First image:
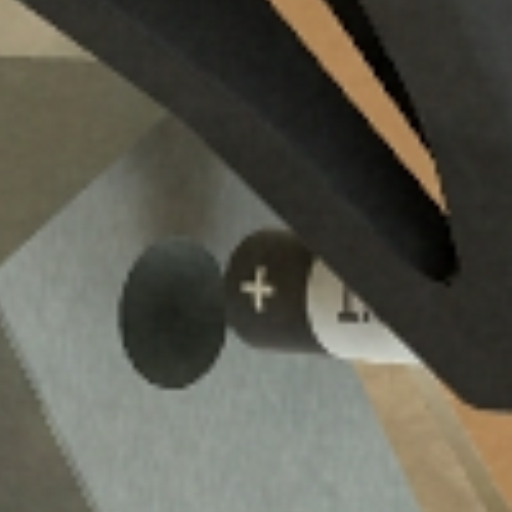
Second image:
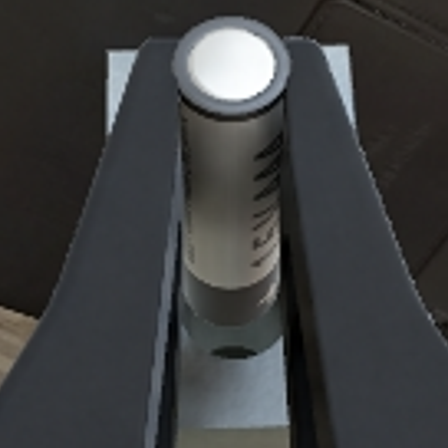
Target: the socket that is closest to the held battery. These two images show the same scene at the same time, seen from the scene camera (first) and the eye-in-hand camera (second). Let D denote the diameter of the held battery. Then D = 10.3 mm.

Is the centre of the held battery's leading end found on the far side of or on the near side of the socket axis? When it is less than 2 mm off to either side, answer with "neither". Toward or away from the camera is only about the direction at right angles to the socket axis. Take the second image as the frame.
near side

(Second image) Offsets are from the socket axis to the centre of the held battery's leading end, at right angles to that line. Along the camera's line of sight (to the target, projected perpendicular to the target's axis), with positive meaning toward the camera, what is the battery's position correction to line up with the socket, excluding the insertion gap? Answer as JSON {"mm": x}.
{"mm": -3}

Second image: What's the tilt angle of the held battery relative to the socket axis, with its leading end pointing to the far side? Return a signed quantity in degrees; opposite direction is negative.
-1
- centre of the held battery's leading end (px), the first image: [253, 288]
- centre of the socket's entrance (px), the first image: [174, 313]
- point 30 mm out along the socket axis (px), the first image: [434, 330]
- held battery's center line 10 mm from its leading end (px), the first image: [341, 294]
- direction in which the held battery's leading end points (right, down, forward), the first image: [-0.70, -0.08, 0.71]
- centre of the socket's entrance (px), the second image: [235, 308]
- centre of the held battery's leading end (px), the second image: [230, 291]
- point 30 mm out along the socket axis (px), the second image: [240, 181]
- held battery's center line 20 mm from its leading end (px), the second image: [230, 201]
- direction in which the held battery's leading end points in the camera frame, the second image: [-0.01, 0.54, 0.84]
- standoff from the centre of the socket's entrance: 10 mm
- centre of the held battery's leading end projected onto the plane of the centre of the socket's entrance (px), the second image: [229, 328]
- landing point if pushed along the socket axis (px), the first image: [168, 282]
